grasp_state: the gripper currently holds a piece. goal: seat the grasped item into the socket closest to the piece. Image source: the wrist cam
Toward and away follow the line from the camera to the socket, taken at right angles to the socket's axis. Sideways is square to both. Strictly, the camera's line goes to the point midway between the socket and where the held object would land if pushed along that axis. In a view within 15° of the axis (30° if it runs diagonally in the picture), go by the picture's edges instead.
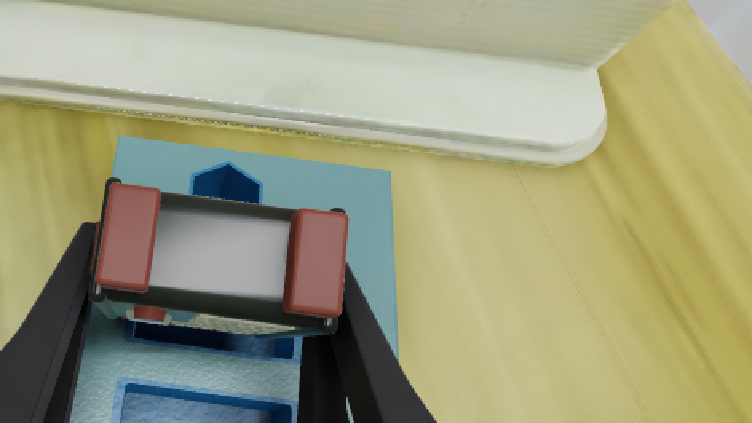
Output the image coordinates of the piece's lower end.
[189, 289]
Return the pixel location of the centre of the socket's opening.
[215, 307]
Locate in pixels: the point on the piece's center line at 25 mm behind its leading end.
[199, 277]
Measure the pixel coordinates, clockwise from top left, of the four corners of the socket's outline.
[143, 259], [295, 279], [293, 359], [131, 337]
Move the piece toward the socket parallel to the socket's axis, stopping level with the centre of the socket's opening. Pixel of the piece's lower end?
[188, 291]
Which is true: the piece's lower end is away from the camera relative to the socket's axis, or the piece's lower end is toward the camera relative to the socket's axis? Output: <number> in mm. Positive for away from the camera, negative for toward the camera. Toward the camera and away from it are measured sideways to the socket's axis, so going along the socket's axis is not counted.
1.2
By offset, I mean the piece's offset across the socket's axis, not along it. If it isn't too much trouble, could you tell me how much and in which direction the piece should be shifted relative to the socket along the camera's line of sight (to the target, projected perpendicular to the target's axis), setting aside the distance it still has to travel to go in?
1.2 mm toward the camera
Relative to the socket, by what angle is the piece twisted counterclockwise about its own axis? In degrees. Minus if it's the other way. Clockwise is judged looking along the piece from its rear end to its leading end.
0
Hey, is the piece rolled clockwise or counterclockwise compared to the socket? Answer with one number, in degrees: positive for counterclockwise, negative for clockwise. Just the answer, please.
0
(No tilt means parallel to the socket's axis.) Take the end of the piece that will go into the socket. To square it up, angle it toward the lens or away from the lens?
Toward the lens
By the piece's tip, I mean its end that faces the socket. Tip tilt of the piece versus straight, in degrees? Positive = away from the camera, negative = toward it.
+11°
